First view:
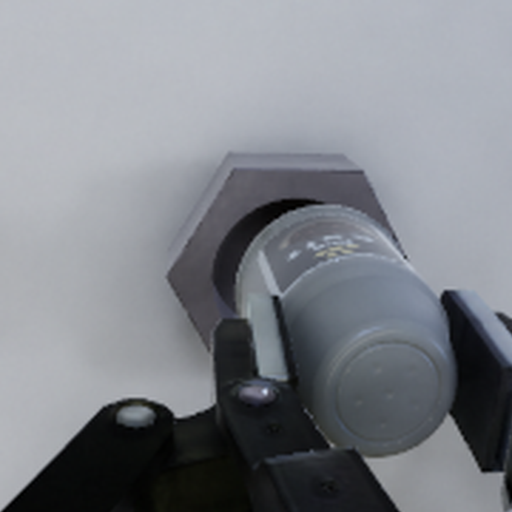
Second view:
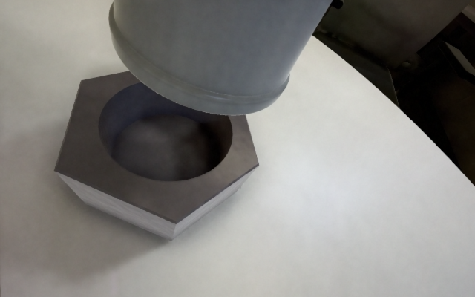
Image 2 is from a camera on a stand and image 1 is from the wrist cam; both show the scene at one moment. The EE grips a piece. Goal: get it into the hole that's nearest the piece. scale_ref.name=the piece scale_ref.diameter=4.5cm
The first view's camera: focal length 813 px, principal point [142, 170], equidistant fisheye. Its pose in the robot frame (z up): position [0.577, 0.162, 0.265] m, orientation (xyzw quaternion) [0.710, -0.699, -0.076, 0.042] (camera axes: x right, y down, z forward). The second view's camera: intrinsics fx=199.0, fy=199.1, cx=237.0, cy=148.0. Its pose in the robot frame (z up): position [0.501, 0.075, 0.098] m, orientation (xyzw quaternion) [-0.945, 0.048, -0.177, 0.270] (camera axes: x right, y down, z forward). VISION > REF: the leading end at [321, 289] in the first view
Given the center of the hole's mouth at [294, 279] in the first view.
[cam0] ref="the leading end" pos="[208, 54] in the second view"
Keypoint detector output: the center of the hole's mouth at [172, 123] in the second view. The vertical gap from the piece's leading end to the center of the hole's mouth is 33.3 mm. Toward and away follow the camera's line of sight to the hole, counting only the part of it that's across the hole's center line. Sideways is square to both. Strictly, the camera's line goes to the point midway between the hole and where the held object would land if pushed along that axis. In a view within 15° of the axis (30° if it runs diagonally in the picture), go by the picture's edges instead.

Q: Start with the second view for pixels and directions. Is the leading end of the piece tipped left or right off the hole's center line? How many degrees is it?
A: 3° left

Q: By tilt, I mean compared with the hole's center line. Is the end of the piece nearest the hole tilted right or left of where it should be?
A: left

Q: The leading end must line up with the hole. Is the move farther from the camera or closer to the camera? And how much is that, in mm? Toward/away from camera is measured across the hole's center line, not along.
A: 1.0 mm farther
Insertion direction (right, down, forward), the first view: [0.05, -0.17, 0.98]
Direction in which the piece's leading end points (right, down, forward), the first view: [0.04, -0.12, 0.99]
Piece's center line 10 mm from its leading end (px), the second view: [218, 16]
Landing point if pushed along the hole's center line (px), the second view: [192, 128]
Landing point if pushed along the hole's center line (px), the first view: [302, 255]

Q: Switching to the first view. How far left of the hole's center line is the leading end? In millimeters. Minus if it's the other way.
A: -5.5

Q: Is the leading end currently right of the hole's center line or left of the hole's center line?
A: Right
